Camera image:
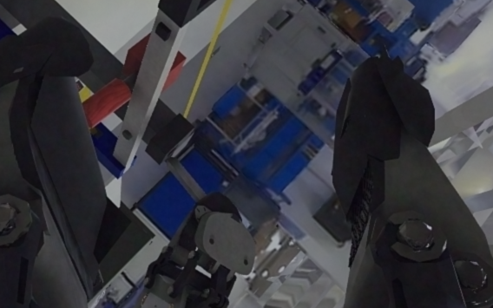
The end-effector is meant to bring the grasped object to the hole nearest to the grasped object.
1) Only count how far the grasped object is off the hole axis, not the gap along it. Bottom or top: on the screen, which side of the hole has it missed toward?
bottom

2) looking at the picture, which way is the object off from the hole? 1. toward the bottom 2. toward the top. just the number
1

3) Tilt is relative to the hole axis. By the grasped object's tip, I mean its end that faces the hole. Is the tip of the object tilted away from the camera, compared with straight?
Yes

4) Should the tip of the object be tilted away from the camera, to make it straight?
No

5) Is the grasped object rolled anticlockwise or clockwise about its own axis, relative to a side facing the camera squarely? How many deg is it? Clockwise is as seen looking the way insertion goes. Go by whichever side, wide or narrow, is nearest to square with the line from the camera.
Hard to tell from this view: somewhere between 43.0° clockwise and 6.0° anticlockwise. A closer look or another angle would help.

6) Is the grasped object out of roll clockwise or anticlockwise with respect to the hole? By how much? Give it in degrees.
Hard to tell from this view: somewhere between 44.0° clockwise and 5.0° anticlockwise. I'd look again from closer, or from another side.

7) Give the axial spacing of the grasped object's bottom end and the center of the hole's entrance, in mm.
2.4

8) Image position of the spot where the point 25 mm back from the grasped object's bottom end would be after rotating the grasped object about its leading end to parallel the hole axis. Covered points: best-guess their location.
(188, 177)

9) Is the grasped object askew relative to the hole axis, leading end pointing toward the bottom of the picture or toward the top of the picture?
up

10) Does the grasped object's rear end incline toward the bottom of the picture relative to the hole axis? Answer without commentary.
yes

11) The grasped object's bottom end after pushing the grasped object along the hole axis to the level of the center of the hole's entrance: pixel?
(167, 157)

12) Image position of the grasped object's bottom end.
(168, 159)

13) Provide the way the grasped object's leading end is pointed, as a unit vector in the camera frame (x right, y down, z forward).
[-0.62, -0.73, 0.27]

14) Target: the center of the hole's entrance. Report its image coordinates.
(172, 150)

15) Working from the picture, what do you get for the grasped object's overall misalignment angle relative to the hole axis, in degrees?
11.9
